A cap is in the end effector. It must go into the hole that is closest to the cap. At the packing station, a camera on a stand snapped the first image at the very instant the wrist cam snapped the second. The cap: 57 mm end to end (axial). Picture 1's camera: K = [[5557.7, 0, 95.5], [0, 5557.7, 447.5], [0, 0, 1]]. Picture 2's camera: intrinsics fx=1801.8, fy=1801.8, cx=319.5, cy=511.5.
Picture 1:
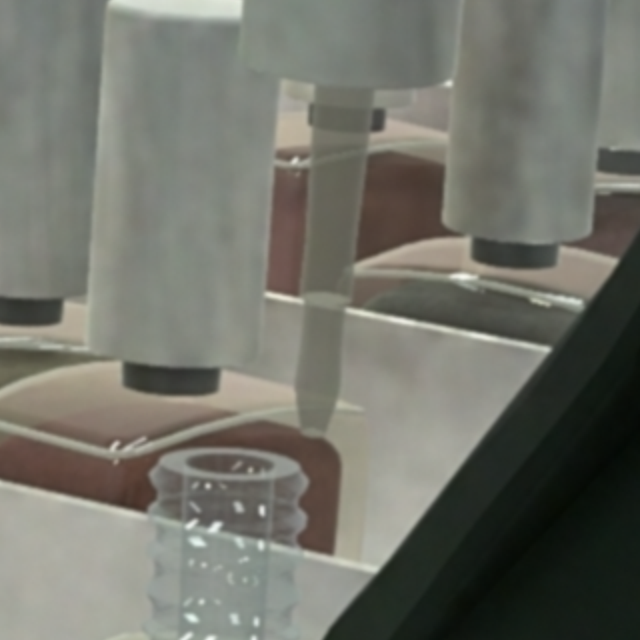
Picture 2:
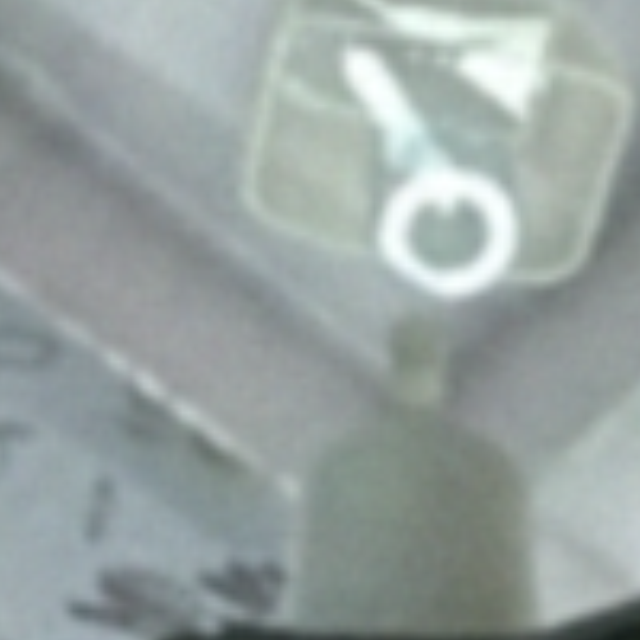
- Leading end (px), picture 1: (313, 433)
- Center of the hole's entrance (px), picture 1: (229, 464)
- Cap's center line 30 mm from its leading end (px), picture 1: (350, 24)
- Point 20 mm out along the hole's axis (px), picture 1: (243, 192)
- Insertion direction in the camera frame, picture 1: [-0.04, 0.97, 0.23]
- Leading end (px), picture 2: (419, 320)
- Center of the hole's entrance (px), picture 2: (447, 234)
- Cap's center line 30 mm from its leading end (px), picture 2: (414, 547)
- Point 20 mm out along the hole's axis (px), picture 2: (465, 355)
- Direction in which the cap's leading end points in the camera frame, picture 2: [0.06, -0.56, 0.83]
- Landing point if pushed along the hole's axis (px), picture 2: (417, 303)
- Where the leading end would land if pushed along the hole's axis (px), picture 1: (310, 473)
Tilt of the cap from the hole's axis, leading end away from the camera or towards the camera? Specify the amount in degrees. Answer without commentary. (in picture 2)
Towards, 1°
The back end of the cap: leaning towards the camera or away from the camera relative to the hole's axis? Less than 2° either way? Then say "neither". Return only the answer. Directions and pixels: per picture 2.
neither
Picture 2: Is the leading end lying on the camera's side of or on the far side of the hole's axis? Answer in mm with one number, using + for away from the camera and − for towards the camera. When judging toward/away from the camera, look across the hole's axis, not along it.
5.4
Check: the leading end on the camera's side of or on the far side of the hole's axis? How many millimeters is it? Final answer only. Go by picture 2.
Far side, 5.4 mm
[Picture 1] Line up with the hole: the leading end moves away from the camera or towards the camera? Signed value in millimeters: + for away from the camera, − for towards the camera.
1.7
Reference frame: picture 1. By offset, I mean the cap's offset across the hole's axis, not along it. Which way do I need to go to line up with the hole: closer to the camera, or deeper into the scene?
Deeper into the scene.
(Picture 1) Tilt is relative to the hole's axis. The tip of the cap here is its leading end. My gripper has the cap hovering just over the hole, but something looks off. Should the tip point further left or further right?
Further right.
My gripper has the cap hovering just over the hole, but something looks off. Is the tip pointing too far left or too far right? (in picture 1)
Too far left.
